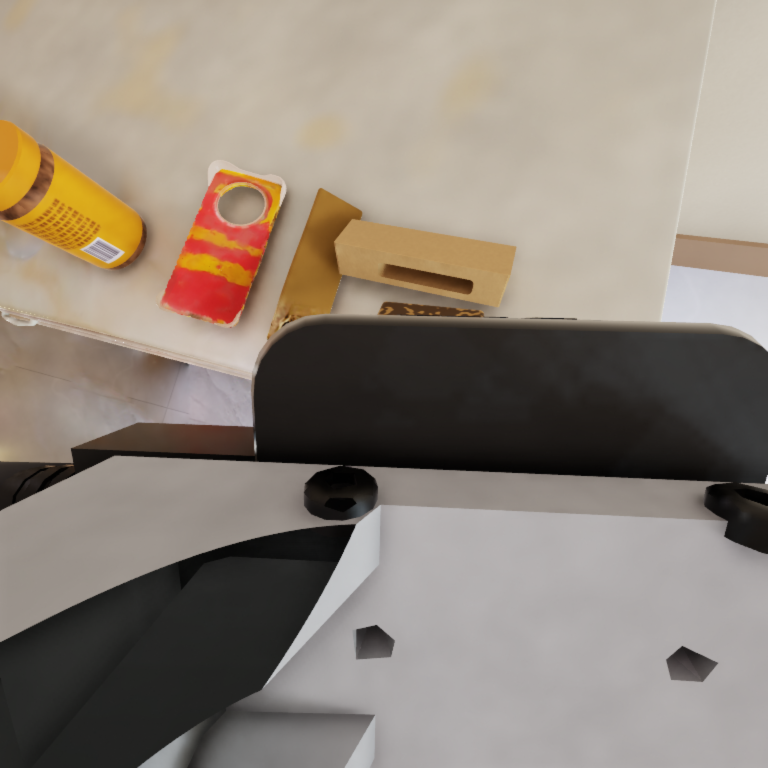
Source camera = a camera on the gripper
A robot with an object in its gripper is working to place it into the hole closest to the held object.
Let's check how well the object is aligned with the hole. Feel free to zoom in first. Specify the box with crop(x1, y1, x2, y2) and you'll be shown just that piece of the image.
crop(330, 180, 540, 390)
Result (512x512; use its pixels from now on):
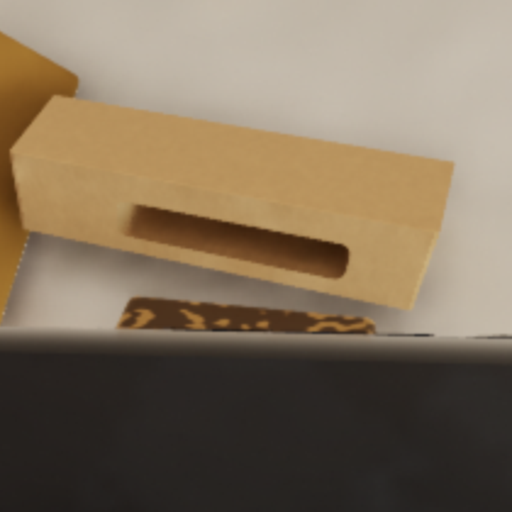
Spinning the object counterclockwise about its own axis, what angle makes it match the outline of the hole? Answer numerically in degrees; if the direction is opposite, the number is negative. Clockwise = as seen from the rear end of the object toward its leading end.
-4
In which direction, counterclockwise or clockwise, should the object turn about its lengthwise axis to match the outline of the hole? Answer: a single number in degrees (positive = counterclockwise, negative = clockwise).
-4
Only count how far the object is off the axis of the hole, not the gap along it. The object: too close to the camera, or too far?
Too far
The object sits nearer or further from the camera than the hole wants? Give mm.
Further, 3.9 mm.
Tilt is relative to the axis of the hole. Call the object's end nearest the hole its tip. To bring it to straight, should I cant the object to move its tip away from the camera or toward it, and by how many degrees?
Tip toward the camera, 12°
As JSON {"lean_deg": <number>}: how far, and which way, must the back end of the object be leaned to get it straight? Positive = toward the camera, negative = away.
{"lean_deg": -12}
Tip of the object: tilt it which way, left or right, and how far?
3° to the right
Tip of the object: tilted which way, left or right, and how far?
3° to the left
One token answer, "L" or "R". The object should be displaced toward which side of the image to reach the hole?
L
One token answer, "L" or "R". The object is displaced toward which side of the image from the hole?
R
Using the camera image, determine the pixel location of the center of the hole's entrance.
[228, 239]
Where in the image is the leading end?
[248, 319]
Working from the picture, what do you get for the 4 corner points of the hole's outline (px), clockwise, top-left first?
[115, 199], [352, 246], [343, 281], [117, 234]
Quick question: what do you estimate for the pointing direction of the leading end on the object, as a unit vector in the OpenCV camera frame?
[0.24, -0.68, 0.69]
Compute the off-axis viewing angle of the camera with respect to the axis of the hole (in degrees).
38 degrees
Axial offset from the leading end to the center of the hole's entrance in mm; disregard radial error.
26.3 mm
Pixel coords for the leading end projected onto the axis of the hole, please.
[204, 290]
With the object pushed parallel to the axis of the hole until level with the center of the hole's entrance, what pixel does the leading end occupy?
[269, 268]
